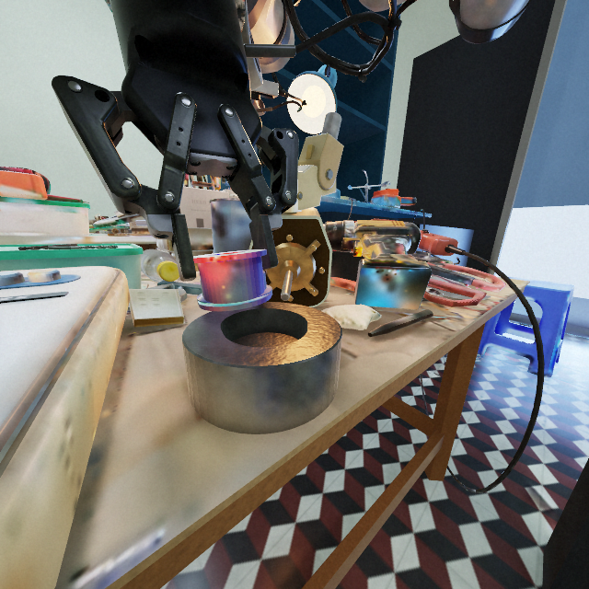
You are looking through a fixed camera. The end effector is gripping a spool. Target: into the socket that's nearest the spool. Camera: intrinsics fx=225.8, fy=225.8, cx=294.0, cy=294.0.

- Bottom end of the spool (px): (236, 298)
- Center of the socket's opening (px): (265, 323)
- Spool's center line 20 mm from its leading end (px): (232, 271)
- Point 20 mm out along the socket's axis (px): (265, 293)
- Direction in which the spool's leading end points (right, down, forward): [0.09, 0.96, 0.25]
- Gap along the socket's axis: 0.8 cm
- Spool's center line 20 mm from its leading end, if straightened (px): (235, 271)
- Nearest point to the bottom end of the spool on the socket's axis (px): (265, 311)
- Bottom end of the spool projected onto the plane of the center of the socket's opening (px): (237, 309)
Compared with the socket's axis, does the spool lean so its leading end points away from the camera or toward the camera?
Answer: Toward
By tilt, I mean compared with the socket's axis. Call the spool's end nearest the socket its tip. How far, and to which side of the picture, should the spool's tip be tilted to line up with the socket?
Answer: 6° to the left
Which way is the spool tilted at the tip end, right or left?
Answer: Right
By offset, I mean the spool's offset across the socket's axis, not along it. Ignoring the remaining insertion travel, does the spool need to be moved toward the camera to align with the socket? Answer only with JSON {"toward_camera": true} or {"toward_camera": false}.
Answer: {"toward_camera": true}
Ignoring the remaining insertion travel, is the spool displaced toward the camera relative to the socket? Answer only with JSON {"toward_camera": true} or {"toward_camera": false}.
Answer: {"toward_camera": false}
